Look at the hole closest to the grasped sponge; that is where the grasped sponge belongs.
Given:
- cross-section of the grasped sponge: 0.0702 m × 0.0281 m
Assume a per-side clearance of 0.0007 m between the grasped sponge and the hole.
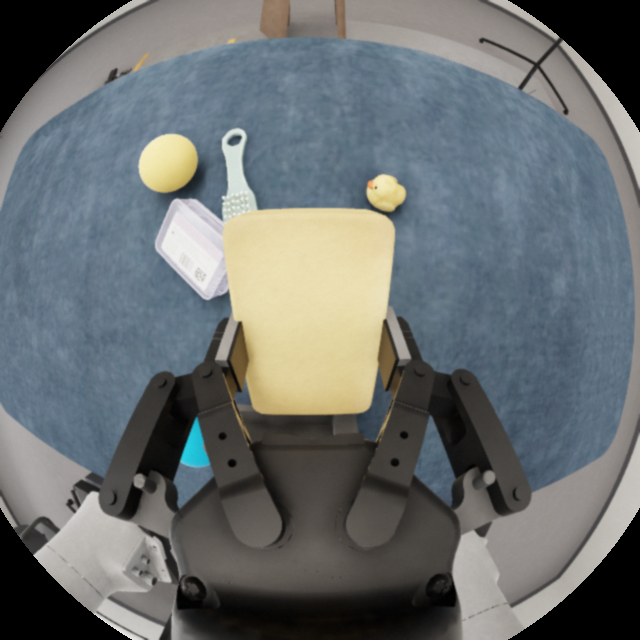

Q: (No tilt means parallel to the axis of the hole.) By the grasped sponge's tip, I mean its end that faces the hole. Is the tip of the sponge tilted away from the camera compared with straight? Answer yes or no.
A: yes

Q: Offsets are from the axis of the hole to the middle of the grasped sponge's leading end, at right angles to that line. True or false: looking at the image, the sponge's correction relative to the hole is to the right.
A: False

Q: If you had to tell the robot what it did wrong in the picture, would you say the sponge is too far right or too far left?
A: I'd say it's too far right.
